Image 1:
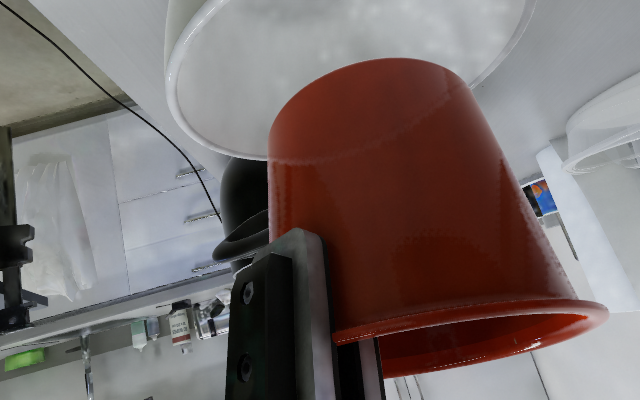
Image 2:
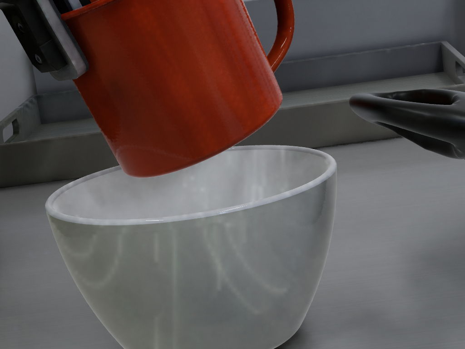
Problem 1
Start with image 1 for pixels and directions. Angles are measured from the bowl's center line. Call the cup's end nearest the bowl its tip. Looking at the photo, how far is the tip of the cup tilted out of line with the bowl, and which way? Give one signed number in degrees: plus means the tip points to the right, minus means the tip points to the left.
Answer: 3°
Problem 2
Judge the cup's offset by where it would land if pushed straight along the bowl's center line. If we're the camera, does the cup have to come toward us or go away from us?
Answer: toward us
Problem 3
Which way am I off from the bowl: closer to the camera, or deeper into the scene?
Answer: Deeper into the scene.
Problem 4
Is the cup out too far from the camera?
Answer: Yes
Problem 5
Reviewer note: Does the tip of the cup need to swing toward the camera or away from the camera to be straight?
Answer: The tip needs to swing 18° toward the camera.
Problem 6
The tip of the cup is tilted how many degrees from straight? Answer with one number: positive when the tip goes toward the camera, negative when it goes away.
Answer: -18°
